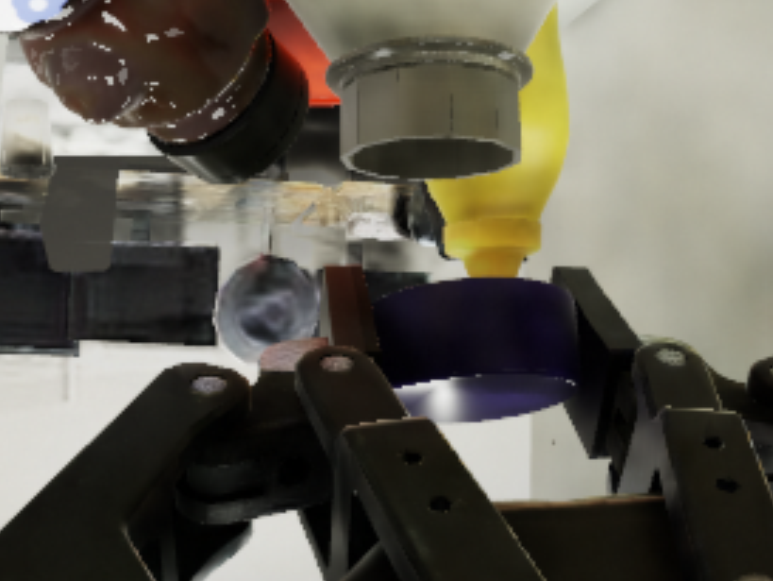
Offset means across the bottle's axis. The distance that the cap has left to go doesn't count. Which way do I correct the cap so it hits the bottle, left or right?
left
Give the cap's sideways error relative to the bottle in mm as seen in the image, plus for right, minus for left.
+5.9 mm
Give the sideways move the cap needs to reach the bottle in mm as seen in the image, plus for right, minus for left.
-5.9 mm
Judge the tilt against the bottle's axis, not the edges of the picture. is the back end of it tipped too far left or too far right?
right
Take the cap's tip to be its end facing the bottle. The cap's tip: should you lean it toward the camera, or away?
toward
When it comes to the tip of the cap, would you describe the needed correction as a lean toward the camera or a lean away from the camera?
Toward
